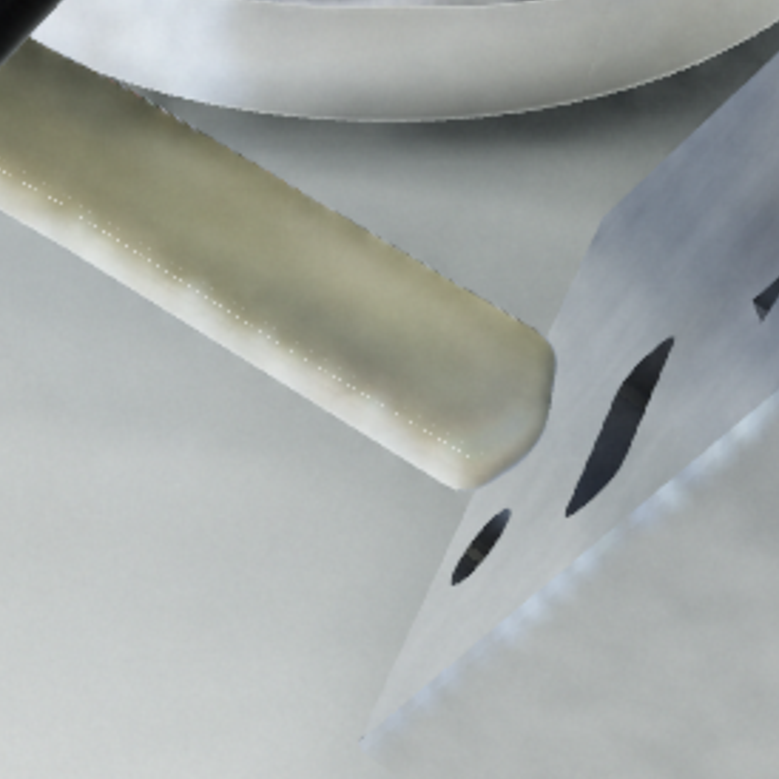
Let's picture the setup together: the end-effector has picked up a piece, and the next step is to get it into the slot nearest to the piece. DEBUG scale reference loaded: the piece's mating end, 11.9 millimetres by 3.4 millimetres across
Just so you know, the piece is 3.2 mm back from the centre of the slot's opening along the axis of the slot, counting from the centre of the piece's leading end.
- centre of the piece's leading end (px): (542, 434)
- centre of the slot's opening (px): (620, 425)
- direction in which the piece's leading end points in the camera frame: [0.85, 0.52, 0.13]
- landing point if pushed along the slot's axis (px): (584, 466)
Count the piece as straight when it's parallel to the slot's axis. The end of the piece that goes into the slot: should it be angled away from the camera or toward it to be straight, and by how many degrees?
Away from the camera, 6.9°
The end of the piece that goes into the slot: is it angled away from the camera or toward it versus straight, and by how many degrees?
Toward the camera, 6.9°
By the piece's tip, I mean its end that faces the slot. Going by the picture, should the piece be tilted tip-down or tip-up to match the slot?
tip-down
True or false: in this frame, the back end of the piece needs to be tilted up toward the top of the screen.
True
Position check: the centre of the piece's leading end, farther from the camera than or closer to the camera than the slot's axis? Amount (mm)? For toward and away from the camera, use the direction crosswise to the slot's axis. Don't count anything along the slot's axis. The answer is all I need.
0.9 mm farther
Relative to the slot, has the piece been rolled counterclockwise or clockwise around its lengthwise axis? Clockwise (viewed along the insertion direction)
clockwise
